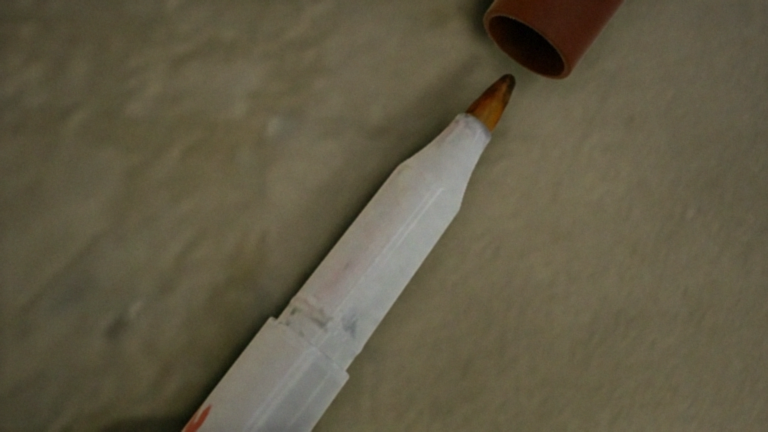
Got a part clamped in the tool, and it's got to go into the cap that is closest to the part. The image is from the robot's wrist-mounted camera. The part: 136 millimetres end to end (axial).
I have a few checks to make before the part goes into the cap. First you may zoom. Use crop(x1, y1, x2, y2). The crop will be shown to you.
crop(300, 0, 650, 350)
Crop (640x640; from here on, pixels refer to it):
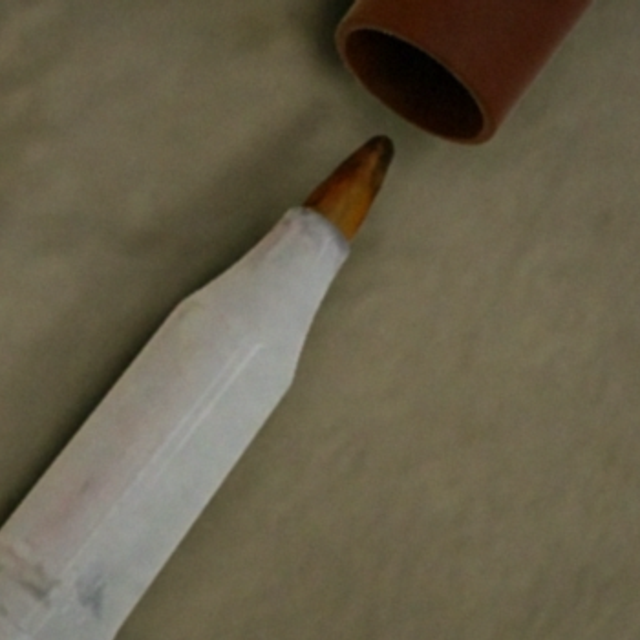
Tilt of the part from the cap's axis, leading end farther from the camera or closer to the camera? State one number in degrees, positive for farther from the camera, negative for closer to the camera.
5
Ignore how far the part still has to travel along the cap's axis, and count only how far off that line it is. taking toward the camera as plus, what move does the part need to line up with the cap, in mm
+5 mm
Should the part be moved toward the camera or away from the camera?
toward the camera
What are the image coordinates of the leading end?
(387, 139)
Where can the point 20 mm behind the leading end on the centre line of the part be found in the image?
(193, 399)
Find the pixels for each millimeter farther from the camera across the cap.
6.9
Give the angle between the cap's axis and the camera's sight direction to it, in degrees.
68
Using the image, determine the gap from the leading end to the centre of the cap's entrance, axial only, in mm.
2
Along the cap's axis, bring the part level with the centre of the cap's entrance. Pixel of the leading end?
(402, 119)
